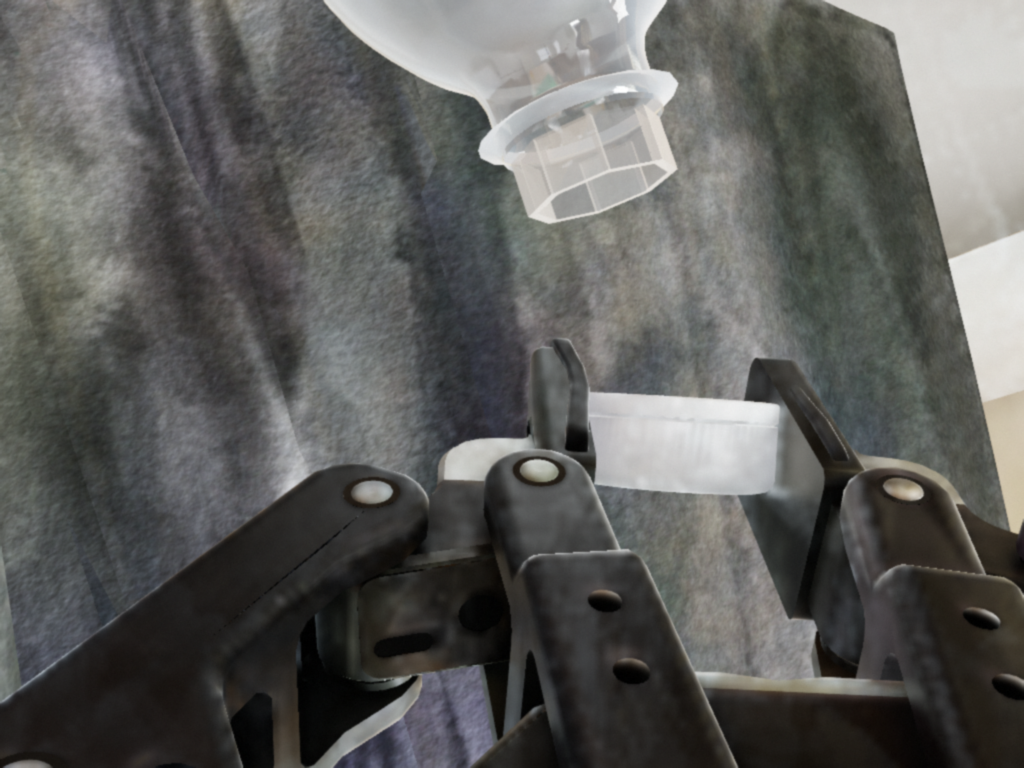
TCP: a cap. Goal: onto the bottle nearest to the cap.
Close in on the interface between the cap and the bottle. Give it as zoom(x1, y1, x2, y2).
zoom(320, 10, 910, 600)
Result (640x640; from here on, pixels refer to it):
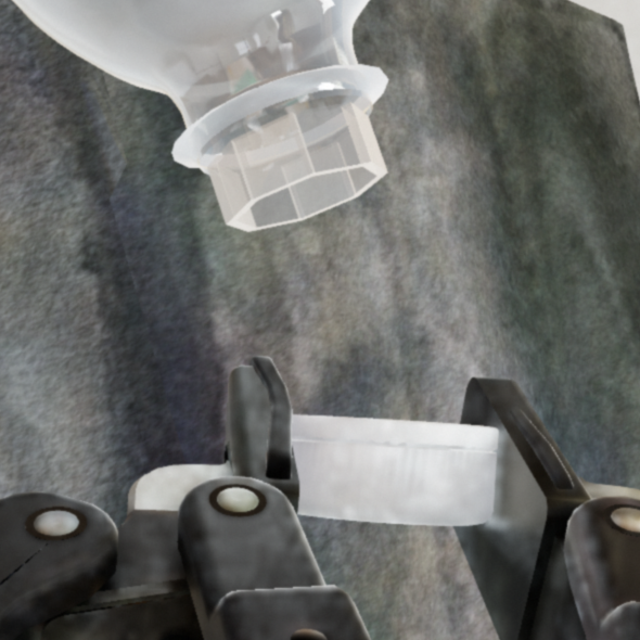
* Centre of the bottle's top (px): (307, 198)
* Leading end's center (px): (384, 421)
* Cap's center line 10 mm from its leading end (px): (380, 499)
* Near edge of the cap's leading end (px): (382, 419)
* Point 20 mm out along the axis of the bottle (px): (354, 334)
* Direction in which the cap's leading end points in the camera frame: [0.06, -1.00, 0.02]
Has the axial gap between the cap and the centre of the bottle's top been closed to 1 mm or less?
No
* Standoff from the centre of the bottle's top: 33 mm
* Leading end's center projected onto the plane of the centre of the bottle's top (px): (303, 185)
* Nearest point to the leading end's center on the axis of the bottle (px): (385, 424)
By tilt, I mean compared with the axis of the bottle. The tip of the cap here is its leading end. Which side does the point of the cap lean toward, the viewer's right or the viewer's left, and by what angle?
The viewer's right, 22°
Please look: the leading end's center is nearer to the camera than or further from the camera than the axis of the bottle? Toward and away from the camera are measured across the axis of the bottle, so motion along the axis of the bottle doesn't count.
Nearer
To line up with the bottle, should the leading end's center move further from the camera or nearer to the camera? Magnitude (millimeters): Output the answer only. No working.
Further, 8 mm
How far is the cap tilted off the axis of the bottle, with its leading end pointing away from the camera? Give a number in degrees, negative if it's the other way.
-2
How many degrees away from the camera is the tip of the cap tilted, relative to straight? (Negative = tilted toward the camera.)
-2°
